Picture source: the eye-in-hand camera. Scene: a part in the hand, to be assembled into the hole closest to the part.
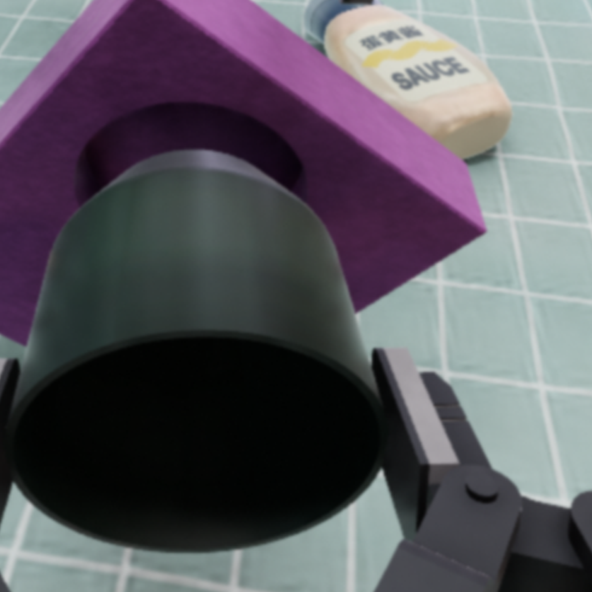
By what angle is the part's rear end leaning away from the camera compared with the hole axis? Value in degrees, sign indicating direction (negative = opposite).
-4

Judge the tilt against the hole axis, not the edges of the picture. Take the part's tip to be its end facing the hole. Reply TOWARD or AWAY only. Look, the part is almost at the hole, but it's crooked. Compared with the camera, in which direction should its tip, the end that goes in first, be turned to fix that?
TOWARD

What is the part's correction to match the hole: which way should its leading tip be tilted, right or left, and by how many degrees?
Right, 4 degrees

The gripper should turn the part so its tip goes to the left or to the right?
So the tip goes to the right.

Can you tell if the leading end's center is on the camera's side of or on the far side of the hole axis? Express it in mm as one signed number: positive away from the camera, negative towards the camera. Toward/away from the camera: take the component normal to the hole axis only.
-7.2

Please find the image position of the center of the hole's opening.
(190, 193)

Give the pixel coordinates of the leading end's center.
(192, 220)

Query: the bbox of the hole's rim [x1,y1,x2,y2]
[73, 102, 307, 270]

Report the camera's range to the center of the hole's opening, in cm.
23.4 cm

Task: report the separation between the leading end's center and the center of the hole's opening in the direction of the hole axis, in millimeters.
17.5 mm

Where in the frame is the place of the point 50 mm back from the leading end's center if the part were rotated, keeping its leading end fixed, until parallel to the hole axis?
(177, 386)

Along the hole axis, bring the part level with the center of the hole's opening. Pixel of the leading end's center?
(196, 176)

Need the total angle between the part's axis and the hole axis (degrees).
6 deg
